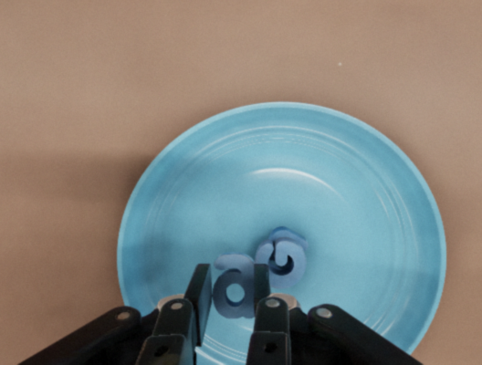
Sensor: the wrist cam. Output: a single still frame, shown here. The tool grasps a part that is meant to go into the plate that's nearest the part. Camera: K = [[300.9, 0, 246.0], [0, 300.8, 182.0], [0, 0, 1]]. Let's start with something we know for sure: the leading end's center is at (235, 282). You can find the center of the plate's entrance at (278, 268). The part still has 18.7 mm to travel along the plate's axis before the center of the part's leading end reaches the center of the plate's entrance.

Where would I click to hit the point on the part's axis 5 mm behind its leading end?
(235, 284)
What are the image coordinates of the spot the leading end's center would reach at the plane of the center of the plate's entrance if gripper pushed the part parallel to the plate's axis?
(237, 268)
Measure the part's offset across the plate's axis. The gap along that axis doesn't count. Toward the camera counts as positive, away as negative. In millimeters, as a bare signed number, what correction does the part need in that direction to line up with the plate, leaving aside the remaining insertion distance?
-1.2
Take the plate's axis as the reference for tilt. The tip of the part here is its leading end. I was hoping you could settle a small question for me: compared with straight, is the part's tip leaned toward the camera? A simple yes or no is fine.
No
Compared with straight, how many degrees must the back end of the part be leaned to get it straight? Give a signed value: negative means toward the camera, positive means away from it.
+14°
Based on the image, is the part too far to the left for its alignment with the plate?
Yes
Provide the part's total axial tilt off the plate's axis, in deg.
14 deg
